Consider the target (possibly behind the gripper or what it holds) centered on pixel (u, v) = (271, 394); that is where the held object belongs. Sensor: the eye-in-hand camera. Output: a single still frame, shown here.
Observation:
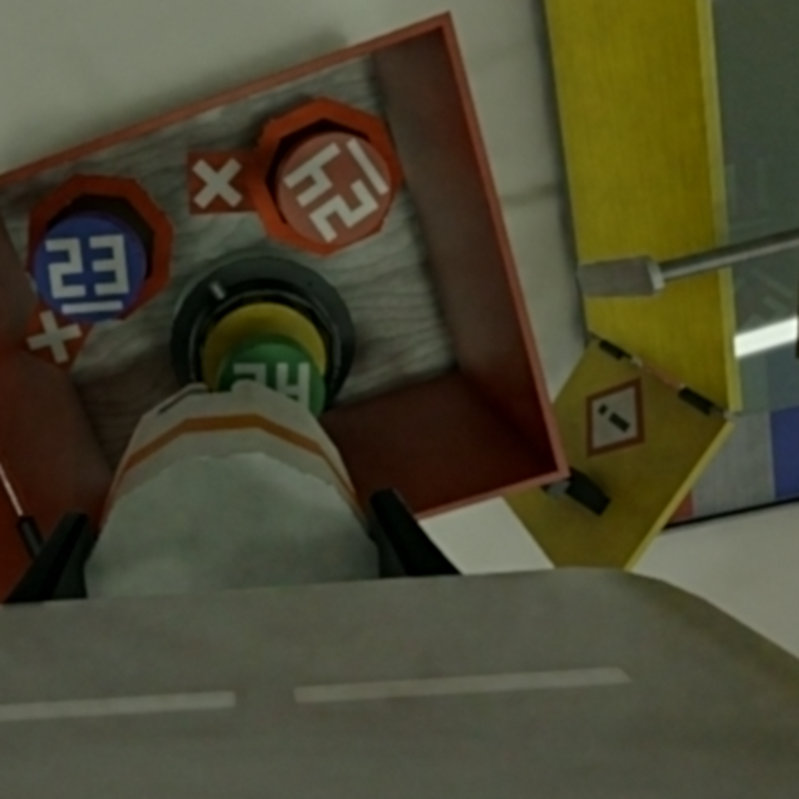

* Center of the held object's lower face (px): [229, 486]
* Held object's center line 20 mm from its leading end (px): [230, 524]
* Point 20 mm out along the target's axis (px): [277, 425]
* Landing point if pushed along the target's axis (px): [227, 452]
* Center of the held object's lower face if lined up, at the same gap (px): [277, 423]
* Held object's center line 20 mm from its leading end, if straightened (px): [232, 531]

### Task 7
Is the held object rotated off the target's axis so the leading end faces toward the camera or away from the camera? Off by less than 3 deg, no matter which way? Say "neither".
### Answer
Away

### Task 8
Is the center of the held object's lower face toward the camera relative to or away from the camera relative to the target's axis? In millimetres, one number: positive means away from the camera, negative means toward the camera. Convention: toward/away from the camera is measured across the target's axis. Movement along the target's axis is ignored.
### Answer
+17.6

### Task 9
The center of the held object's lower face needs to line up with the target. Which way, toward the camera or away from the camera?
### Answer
Toward
